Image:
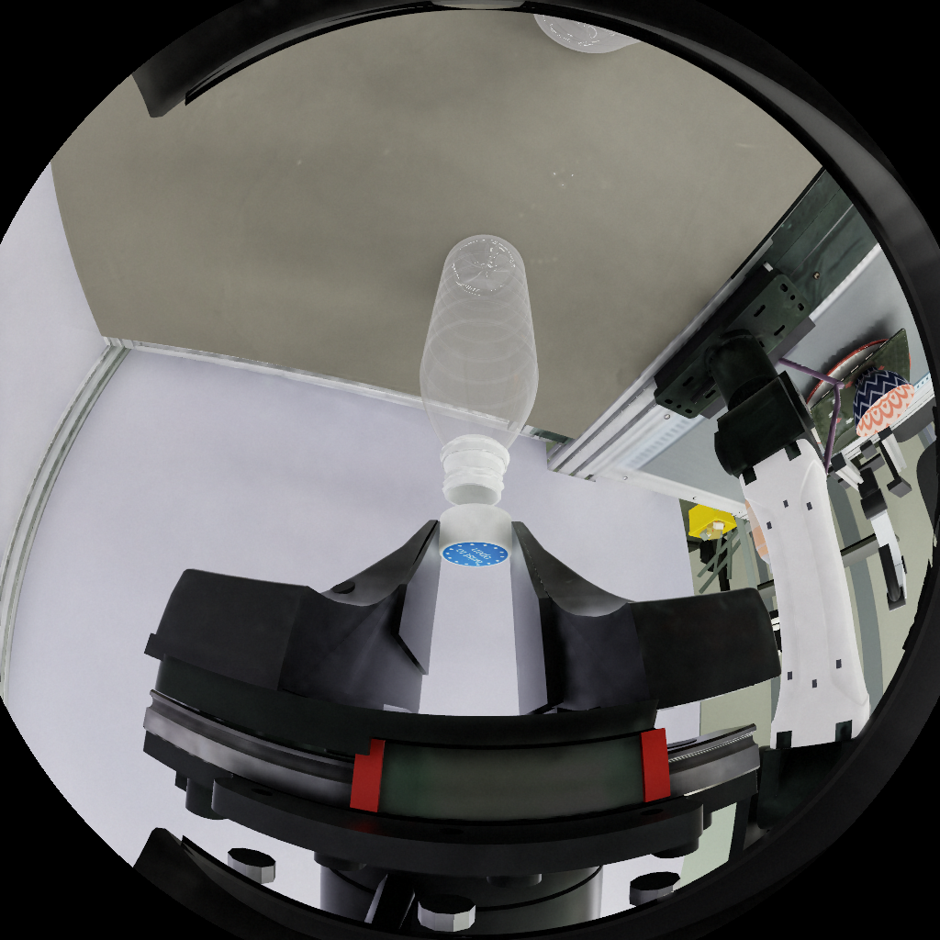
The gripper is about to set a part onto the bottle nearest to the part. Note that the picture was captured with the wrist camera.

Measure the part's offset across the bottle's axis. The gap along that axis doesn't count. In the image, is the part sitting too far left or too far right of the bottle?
Right
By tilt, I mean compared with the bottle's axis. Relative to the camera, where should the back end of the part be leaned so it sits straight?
Away from the camera
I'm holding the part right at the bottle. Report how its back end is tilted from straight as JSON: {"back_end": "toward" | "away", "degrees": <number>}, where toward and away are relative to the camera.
{"back_end": "toward", "degrees": 5}
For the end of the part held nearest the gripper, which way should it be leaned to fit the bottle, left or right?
left
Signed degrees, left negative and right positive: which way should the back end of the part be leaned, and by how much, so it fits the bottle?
-2°
